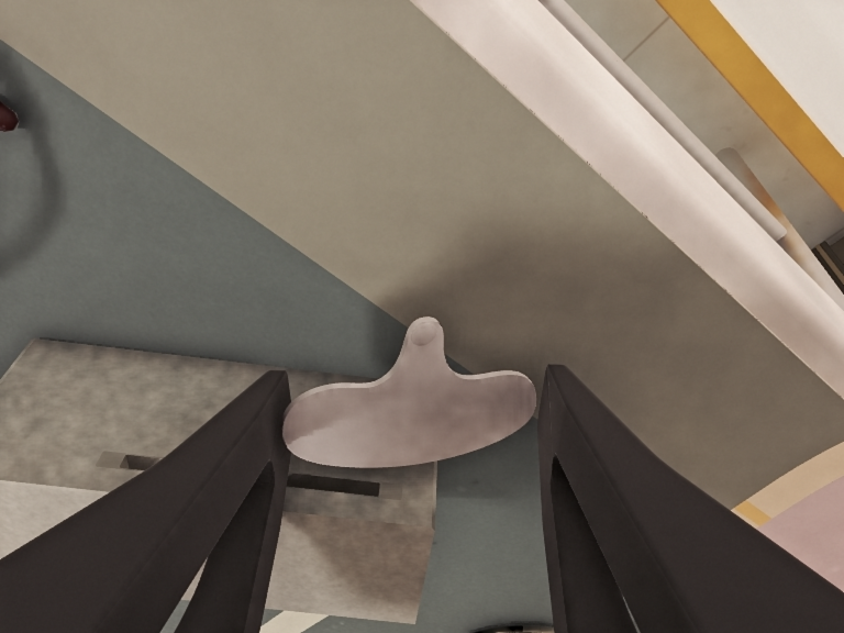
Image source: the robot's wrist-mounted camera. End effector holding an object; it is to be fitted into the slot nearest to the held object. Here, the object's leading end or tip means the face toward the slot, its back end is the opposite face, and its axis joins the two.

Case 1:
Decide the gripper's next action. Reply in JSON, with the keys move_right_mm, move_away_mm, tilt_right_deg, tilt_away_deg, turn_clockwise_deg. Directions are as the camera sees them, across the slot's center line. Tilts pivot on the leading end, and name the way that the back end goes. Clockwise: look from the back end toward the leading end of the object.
{"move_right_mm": -26.6, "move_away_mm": 3.6, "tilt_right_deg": -1, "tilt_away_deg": -12, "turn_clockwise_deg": 20}
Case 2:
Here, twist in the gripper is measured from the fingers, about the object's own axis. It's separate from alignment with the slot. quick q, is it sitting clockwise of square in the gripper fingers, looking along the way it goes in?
no
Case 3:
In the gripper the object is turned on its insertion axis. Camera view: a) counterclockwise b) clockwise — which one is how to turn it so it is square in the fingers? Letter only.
b
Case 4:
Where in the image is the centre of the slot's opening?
(251, 475)
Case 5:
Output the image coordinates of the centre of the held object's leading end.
(408, 463)
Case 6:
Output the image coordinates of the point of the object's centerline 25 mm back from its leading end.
(425, 332)
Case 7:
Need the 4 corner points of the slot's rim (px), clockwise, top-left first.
(125, 454), (380, 482), (378, 496), (118, 467)
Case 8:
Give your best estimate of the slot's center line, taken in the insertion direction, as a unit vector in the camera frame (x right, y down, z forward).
[-0.12, 0.79, 0.60]
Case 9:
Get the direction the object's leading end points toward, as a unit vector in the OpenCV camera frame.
[-0.11, 0.89, 0.43]
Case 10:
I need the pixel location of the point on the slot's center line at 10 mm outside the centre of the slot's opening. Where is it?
(249, 436)
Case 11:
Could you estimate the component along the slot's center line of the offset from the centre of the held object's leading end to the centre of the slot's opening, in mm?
8.7 mm
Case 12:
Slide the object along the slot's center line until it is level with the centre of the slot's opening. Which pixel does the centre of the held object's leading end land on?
(403, 495)
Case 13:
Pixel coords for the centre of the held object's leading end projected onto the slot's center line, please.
(250, 442)
